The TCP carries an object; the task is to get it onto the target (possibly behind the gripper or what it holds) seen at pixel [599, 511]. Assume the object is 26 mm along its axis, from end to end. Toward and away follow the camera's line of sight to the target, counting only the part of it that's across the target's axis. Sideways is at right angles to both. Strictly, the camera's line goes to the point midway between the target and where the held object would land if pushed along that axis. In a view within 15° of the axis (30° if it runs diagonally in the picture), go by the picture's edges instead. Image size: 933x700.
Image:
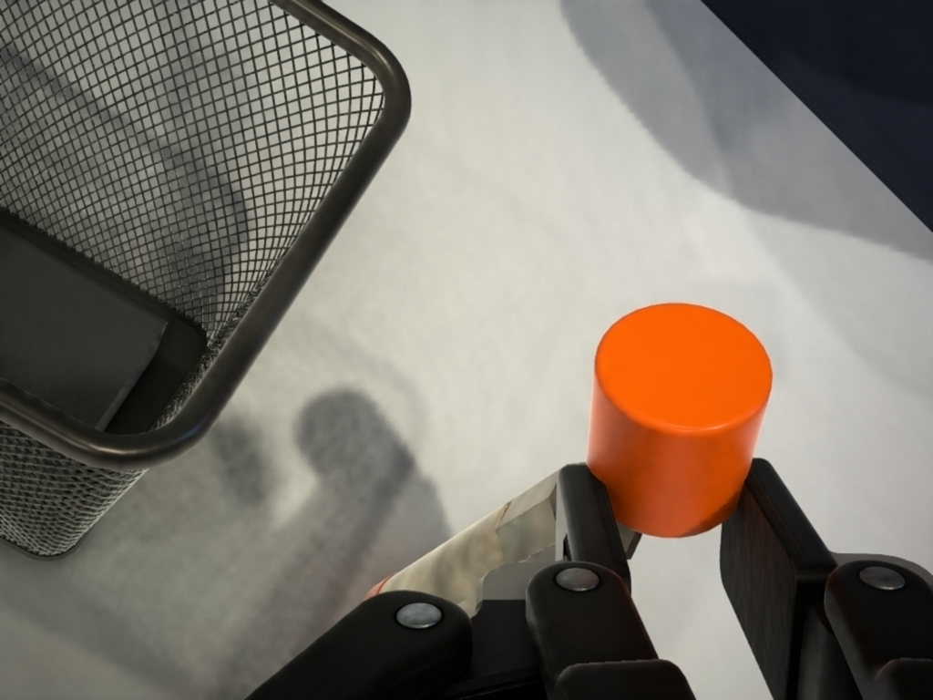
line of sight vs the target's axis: 36 degrees
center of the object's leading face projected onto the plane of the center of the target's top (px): [598, 511]
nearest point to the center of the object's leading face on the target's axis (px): [664, 474]
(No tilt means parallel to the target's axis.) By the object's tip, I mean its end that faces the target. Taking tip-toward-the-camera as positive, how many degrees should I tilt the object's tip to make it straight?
14 degrees
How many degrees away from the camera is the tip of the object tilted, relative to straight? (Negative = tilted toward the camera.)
14°
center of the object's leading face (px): [663, 474]
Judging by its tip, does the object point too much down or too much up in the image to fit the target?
down
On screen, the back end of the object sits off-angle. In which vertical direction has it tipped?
Up
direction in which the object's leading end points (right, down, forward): [0.03, 0.67, 0.74]
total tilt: 30 degrees
